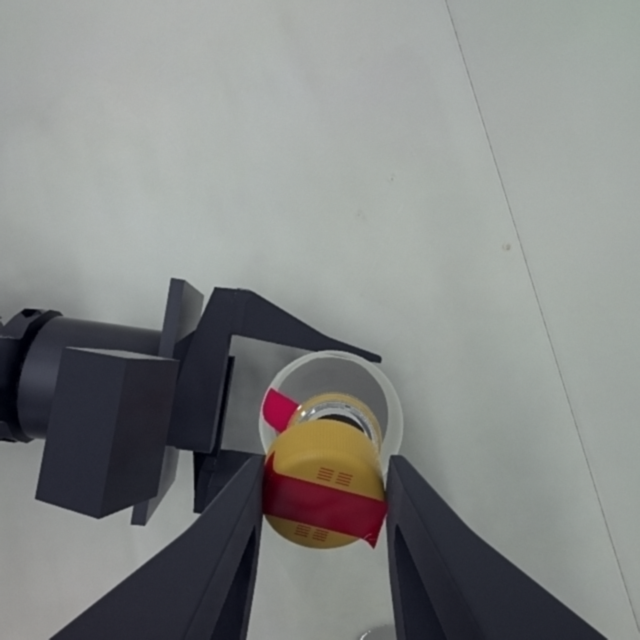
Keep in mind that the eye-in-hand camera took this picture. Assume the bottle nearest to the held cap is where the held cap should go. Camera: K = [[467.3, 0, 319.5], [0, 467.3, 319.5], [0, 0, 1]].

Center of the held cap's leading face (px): [322, 468]
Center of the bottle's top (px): [334, 450]
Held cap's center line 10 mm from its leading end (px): [322, 496]
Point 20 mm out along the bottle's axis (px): [335, 467]

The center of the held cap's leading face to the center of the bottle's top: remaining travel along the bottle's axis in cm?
Can't tell exactly from nearly end-on: probably 0.80 to 2.30 cm. A side view would settle it.
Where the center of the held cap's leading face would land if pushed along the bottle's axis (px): [323, 451]

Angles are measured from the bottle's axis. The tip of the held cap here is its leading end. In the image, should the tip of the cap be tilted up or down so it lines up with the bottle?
down

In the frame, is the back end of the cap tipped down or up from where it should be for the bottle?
down

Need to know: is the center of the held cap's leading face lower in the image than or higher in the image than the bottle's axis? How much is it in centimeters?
0.03 cm lower
